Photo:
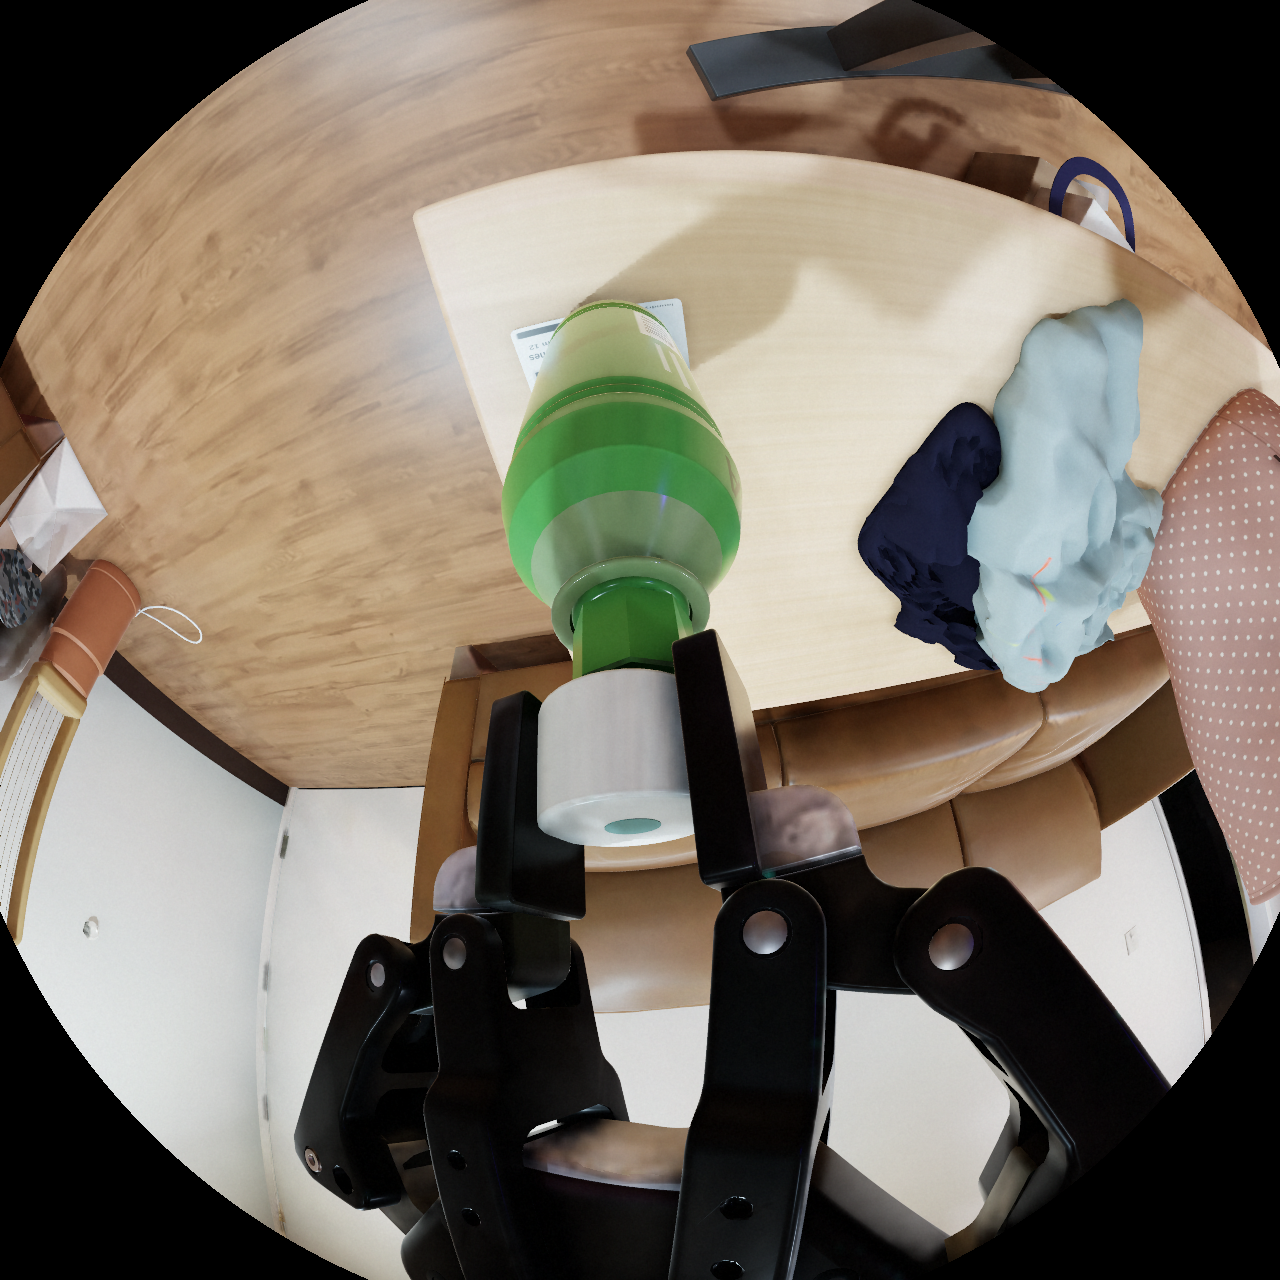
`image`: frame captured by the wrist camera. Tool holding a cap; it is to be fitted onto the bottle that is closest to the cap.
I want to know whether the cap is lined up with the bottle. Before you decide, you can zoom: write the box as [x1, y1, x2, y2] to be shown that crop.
[450, 580, 720, 850]
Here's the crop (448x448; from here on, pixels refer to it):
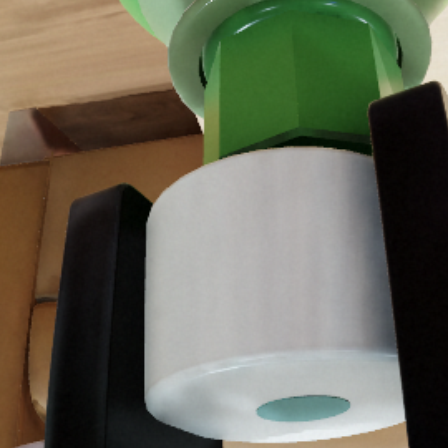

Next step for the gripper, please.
Shift the cap 2.8 mm to the right and 2.2 mm further from the camera. Then guide it straight on.
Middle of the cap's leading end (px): x=287, y=222
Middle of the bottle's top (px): x=311, y=192
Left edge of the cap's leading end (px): x=149, y=232
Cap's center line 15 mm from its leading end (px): x=298, y=354
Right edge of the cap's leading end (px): x=426, y=209
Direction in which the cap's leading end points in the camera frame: [-0.09, -0.79, 0.61]
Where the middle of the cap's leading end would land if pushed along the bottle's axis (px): x=285, y=183
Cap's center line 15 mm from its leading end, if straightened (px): x=296, y=353
